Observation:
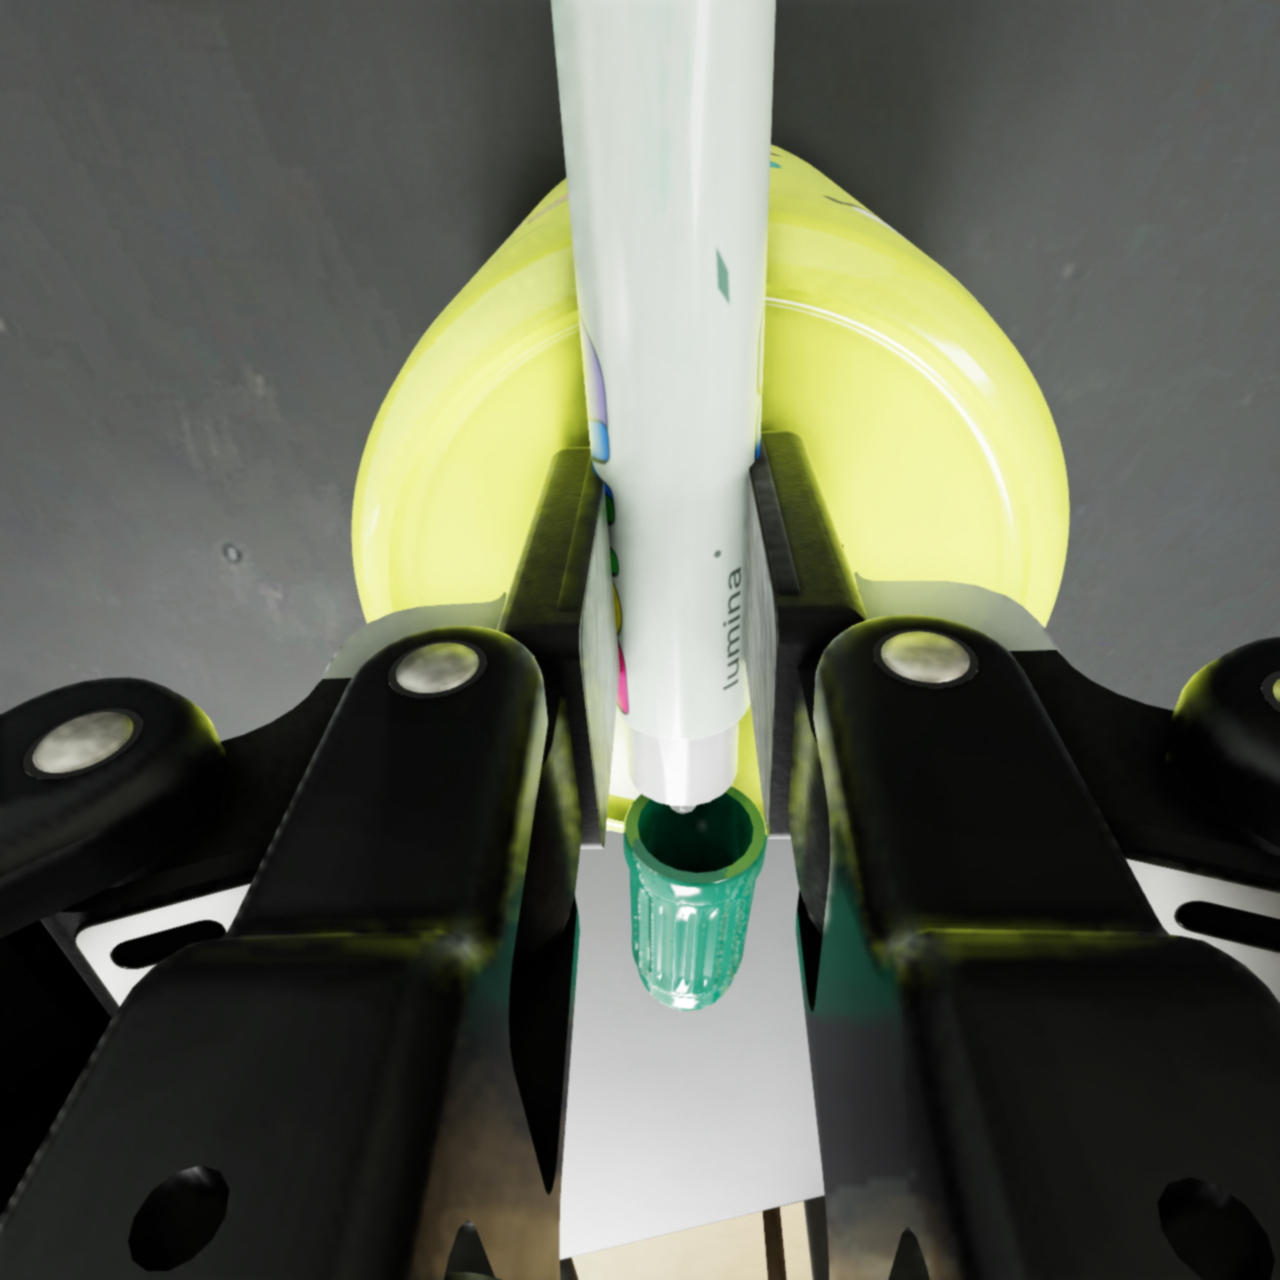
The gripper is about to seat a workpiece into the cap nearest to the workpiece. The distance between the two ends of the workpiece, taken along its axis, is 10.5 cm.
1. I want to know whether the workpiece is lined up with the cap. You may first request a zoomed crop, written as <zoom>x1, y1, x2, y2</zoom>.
<zoom>430, 580, 1000, 1150</zoom>
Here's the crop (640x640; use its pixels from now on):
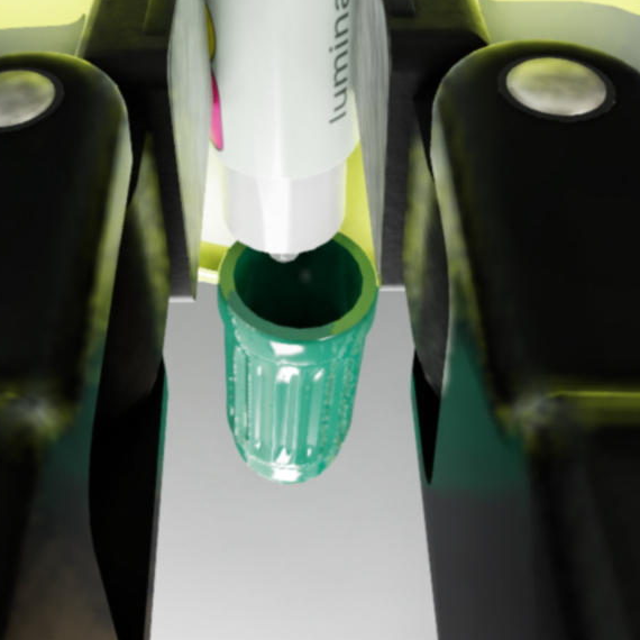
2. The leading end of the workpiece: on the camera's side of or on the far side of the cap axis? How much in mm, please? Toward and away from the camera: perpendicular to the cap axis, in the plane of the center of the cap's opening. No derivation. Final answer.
Far side, 1.5 mm
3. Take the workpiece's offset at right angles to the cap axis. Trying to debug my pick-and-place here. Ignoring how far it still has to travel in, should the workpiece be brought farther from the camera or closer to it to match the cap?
Closer
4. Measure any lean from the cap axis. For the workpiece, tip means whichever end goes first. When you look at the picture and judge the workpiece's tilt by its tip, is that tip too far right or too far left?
The tip is too far right.
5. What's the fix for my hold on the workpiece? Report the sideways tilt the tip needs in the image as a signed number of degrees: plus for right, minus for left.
-3°
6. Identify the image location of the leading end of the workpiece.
(284, 256)
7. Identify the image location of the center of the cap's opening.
(297, 276)
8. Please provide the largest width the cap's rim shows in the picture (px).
129 px
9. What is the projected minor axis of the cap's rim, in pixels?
97 px
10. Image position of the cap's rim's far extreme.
(300, 230)
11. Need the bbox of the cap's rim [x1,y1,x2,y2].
[233, 230, 362, 327]
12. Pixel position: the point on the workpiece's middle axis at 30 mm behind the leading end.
(278, 40)
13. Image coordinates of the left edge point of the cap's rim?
(233, 271)
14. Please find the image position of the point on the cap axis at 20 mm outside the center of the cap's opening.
(306, 142)
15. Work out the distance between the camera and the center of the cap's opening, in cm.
11.0 cm
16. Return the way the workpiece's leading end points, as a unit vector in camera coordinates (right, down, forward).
[0.05, 0.82, 0.57]
